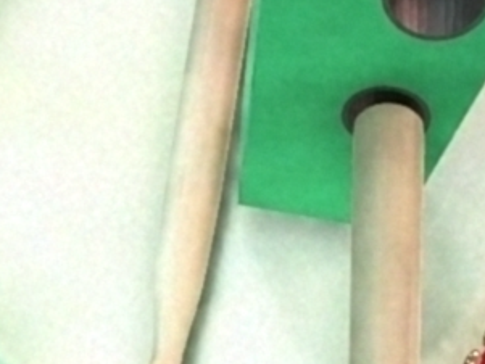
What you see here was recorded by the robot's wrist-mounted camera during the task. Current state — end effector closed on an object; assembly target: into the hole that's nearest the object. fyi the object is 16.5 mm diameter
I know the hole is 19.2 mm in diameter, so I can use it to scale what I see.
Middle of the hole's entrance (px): [386, 118]
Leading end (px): [389, 117]
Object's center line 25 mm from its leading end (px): [386, 226]
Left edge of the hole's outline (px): [346, 117]
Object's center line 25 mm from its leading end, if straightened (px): [386, 220]
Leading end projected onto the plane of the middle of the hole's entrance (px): [389, 96]
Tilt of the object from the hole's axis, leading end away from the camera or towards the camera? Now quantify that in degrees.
6 deg towards
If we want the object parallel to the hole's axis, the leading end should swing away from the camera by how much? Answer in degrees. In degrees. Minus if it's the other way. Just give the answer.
6
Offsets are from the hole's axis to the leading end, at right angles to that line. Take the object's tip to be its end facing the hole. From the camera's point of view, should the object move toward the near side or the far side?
Toward the far side.
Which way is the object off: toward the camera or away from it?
Toward the camera, 7.7 mm.
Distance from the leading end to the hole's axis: 7.8 mm
